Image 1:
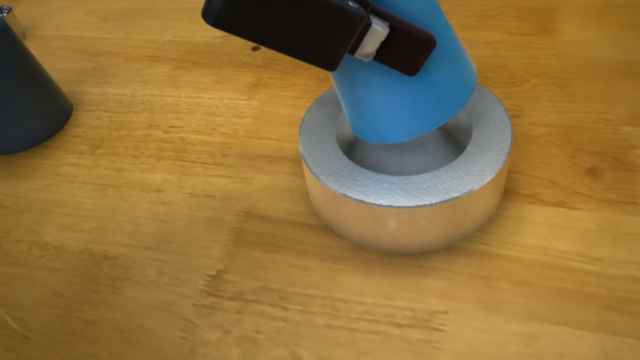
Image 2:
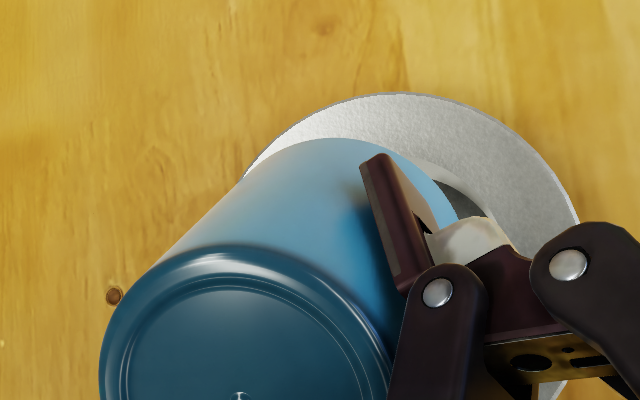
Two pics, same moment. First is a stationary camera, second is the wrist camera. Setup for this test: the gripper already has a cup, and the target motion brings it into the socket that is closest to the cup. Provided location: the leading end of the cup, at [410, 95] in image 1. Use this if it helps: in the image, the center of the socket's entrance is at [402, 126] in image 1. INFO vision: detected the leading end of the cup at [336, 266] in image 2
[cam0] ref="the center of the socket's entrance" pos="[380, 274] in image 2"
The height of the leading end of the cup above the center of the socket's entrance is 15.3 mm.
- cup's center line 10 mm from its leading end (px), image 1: [403, 82]
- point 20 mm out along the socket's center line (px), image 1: [402, 99]
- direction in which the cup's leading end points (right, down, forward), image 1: [0.46, 0.65, 0.60]
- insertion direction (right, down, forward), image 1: [0.12, 0.68, 0.72]
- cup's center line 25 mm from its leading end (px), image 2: [318, 293]
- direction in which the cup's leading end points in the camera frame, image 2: [0.22, -0.18, 0.96]
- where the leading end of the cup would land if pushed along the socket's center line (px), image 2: [349, 269]
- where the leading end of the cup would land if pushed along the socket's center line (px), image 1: [410, 116]
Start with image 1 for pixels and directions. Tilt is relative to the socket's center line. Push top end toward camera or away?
toward
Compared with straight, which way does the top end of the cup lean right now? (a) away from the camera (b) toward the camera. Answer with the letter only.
a
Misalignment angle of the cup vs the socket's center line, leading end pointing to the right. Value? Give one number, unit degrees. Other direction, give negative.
20.9
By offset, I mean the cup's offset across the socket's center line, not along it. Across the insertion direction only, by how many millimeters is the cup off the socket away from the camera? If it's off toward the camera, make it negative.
+9 mm
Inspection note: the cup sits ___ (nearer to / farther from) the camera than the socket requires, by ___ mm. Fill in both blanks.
Farther from, 9 mm
